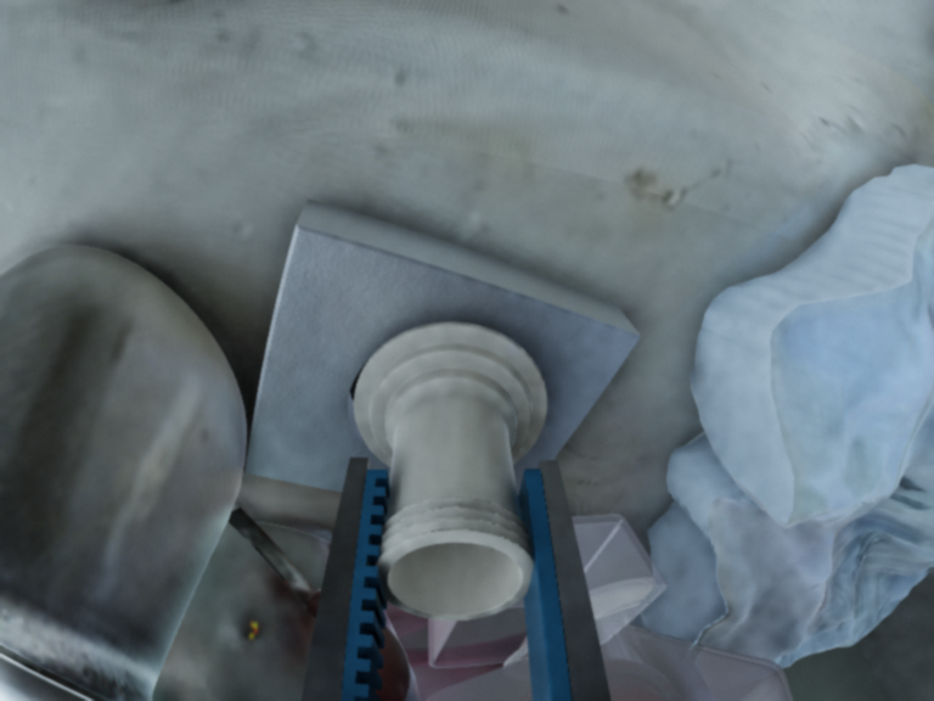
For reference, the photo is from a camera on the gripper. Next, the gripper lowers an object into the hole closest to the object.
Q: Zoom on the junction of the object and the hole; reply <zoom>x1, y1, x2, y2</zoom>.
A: <zoom>110, 121, 690, 701</zoom>
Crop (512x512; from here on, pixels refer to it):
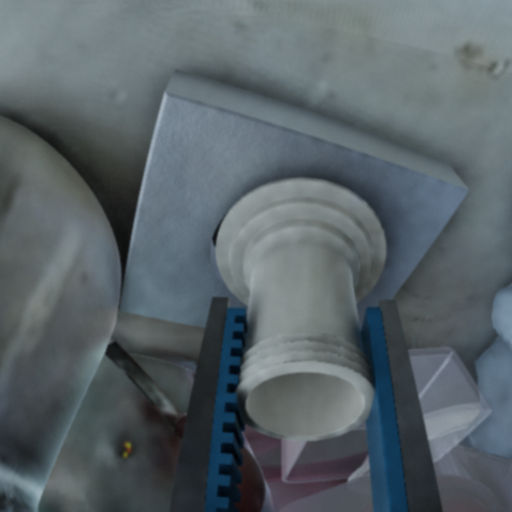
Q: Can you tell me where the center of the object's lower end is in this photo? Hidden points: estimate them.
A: (301, 255)
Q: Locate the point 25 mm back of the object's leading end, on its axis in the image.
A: (302, 312)
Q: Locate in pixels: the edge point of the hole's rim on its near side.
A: (283, 182)
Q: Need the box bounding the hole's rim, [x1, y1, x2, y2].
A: [210, 180, 380, 309]
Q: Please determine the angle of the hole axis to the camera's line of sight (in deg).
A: 43.1
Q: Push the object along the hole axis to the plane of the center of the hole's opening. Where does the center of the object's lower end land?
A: (298, 241)
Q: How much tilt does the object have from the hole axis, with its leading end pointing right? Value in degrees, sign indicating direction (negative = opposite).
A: 6.0
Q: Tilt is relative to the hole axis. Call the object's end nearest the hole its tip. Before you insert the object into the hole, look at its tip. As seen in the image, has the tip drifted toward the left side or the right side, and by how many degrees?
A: The right side, 6.0 degrees
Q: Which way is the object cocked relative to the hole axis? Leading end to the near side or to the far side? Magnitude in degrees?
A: 8.9° to the far side
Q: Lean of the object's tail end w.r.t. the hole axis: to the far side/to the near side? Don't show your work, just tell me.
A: Near side
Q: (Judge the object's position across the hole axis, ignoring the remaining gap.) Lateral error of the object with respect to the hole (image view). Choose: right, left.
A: Right
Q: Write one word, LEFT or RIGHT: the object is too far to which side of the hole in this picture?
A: RIGHT
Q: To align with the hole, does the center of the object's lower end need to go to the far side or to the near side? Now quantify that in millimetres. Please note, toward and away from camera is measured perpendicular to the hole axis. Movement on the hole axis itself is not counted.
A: 5.0 mm to the far side
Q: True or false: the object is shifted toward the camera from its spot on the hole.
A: True
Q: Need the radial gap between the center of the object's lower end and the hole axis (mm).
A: 5.1
